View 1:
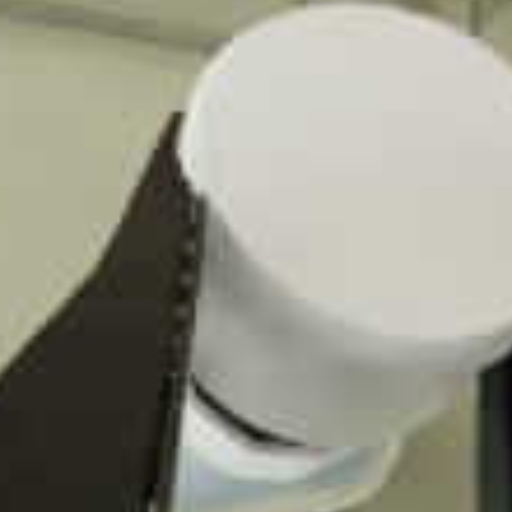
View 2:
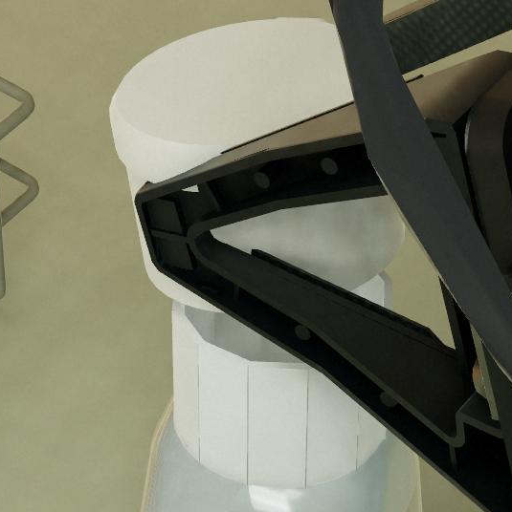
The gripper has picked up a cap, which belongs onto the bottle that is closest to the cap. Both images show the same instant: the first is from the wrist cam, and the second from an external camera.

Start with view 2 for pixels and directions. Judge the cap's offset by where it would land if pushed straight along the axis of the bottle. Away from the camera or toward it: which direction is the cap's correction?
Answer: Toward the camera.
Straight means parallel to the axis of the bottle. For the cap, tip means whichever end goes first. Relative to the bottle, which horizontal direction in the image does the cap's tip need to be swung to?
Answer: Left
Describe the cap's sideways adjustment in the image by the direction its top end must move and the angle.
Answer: Right, 8°
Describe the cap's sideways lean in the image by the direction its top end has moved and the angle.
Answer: Left, 8°
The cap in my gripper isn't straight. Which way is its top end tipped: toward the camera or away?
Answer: Away from the camera.
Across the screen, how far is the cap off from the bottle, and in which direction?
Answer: 1 mm to the left
